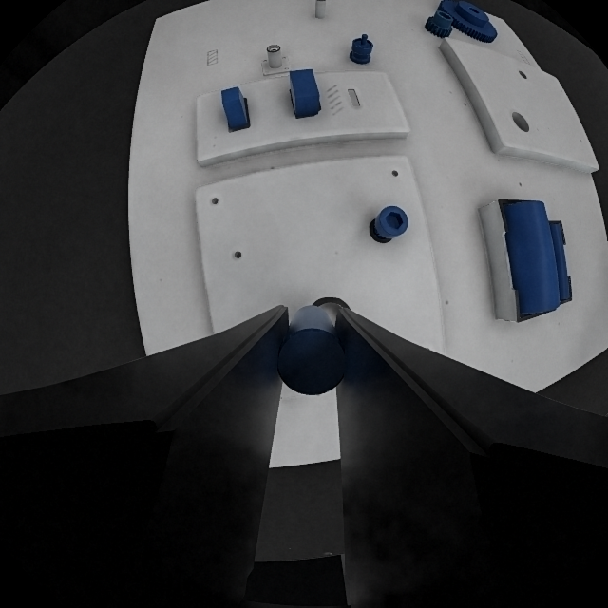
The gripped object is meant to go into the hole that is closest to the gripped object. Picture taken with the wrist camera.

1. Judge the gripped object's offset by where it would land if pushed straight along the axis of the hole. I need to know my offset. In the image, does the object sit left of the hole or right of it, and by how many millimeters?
Left of it, 9.1 mm
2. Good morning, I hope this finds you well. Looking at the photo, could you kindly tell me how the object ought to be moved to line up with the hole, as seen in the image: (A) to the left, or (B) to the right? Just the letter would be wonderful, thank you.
B
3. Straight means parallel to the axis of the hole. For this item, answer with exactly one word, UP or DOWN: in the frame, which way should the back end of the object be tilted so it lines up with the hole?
UP
